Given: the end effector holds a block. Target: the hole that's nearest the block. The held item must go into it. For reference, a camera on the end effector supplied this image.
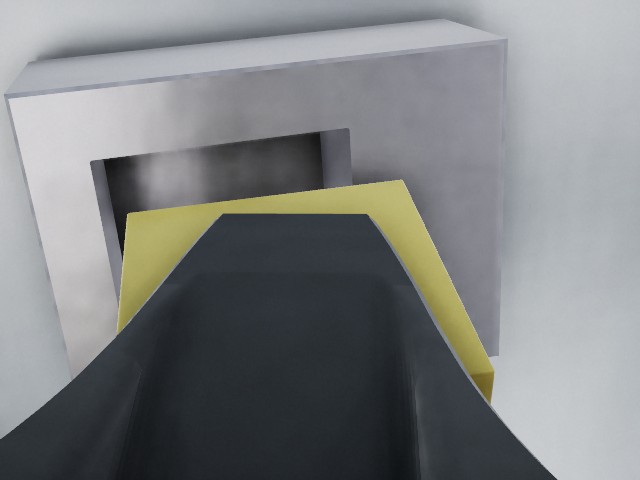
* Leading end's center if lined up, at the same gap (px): x=245, y=286
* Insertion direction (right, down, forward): [-0.22, -0.37, 0.90]
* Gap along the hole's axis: 9.9 mm

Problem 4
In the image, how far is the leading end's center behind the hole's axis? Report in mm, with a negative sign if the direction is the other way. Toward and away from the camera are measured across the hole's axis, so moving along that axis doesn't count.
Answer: 4.3

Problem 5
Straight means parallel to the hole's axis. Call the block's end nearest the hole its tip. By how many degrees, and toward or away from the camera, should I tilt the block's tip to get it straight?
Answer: 11 degrees, away from the camera.
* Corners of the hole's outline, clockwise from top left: x=89, y=160, x=349, y=127, x=361, y=344, x=133, y=384
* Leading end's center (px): x=278, y=300
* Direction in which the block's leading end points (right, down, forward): [-0.16, -0.57, 0.81]

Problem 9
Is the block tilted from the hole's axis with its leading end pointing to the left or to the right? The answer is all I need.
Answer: Right

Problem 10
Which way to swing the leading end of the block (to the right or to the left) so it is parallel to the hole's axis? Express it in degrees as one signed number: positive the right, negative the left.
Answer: -7
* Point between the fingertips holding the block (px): x=315, y=363
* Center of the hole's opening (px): x=237, y=260
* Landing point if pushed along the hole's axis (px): x=268, y=274

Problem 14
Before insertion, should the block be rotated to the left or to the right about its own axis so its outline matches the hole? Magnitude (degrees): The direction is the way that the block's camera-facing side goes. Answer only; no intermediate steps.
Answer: 1 degree right

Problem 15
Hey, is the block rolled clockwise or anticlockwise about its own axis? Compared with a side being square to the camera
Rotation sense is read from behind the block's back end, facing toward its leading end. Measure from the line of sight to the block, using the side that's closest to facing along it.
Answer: Clockwise
